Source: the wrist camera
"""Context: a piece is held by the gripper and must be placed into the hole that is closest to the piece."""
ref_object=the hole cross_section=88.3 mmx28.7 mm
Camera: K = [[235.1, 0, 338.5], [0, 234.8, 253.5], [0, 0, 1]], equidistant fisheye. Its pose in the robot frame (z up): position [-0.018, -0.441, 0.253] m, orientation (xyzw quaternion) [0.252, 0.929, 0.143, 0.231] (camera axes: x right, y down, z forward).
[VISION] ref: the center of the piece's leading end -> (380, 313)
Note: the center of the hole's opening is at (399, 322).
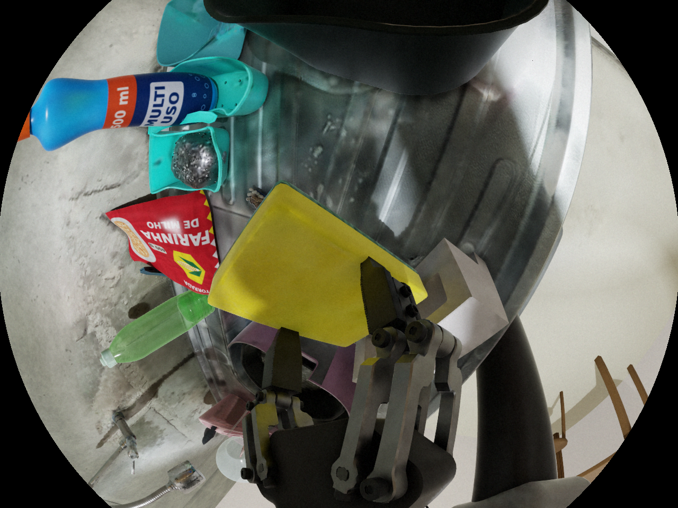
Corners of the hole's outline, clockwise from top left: (365, 336), (438, 271), (447, 300), (364, 363)
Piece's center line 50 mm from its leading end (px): (331, 292)
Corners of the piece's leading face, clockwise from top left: (342, 324), (417, 271), (429, 296), (346, 347)
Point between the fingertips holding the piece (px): (323, 280)
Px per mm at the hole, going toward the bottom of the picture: 1.4
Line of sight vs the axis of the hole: 57.9 deg
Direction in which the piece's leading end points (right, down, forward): [0.73, 0.42, 0.54]
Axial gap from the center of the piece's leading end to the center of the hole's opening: 11 mm
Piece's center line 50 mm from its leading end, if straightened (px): (323, 283)
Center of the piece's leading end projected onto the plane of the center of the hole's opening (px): (391, 318)
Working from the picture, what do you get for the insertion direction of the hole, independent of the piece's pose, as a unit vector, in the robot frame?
[-0.36, 0.89, -0.28]
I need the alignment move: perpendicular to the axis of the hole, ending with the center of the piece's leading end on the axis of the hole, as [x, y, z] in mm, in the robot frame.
[-9.3, -0.6, 9.9]
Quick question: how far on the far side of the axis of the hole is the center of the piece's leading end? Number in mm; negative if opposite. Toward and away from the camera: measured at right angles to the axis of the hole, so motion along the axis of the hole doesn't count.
14
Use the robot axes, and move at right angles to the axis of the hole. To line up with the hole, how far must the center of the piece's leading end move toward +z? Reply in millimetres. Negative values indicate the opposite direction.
10
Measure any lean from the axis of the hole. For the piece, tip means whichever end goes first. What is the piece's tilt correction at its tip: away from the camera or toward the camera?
The tip needs 21.4° toward the camera.
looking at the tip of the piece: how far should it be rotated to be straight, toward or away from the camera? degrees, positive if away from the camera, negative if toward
-21.4°
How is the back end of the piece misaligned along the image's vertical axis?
Tilted down
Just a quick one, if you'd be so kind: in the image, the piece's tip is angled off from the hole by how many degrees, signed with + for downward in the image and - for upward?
-2.9°
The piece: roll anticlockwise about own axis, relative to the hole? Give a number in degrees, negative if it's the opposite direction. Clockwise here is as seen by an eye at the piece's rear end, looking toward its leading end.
0.6
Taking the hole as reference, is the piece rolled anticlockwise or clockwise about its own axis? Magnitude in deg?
Anticlockwise, 0.6 deg
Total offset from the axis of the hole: 14 mm
